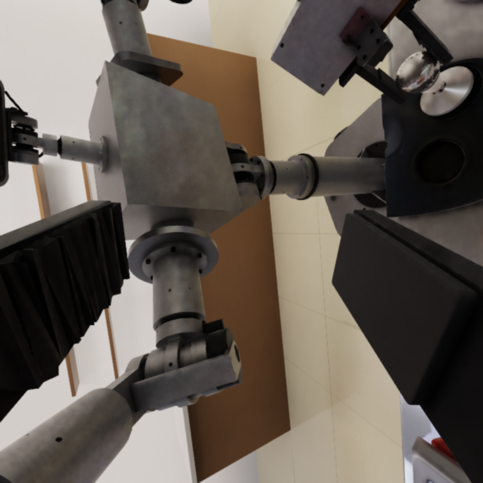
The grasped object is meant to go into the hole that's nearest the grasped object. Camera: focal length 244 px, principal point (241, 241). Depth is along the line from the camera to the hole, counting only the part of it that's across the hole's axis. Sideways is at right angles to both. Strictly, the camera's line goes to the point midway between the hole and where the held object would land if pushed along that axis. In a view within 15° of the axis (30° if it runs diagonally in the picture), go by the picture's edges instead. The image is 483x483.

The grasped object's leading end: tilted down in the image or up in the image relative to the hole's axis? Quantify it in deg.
down, 9°

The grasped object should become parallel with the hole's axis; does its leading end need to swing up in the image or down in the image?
up

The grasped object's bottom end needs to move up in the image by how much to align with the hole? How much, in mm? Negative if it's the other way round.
0

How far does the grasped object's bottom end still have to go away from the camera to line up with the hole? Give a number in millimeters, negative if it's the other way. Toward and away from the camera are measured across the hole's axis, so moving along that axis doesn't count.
0
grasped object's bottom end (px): (446, 92)
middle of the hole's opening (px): (449, 93)
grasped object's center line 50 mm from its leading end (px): (425, 79)
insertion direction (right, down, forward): [0.89, -0.13, 0.43]
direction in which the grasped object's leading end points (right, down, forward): [0.89, 0.06, 0.45]
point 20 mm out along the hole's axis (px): (441, 91)

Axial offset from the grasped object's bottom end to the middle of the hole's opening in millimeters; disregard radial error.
Can't tell exactly from this far: roughly 0 to 18 mm. A closer look would settle it.
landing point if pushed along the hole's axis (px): (449, 93)
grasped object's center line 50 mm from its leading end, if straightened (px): (425, 87)
